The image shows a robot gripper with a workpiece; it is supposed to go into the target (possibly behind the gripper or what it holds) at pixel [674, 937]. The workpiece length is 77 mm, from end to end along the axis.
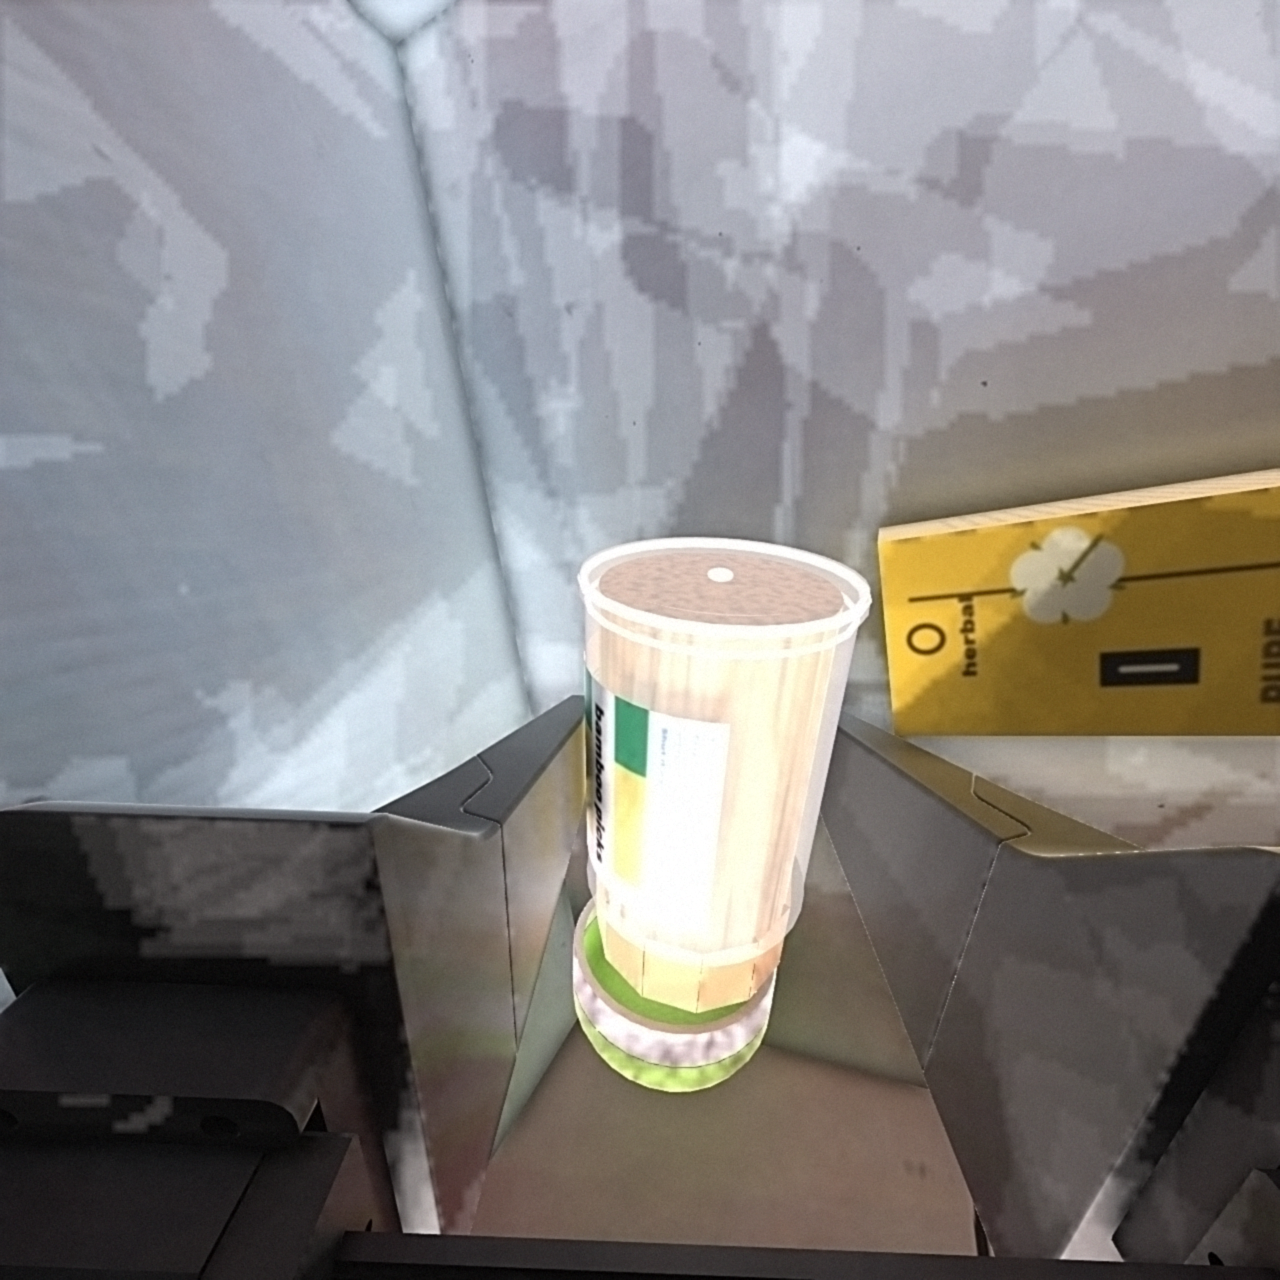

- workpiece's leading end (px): [689, 916]
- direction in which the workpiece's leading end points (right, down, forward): [-0.03, 0.91, 0.41]
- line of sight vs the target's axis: 45°
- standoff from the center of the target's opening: 0.90 cm
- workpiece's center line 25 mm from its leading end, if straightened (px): [698, 816]
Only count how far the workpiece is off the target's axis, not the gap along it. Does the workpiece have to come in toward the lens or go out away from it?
out
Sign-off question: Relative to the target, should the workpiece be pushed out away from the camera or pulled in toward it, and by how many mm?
Out away from the camera, 3.0 mm
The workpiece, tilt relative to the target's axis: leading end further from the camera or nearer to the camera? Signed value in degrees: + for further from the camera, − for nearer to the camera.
8
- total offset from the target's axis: 0.40 cm
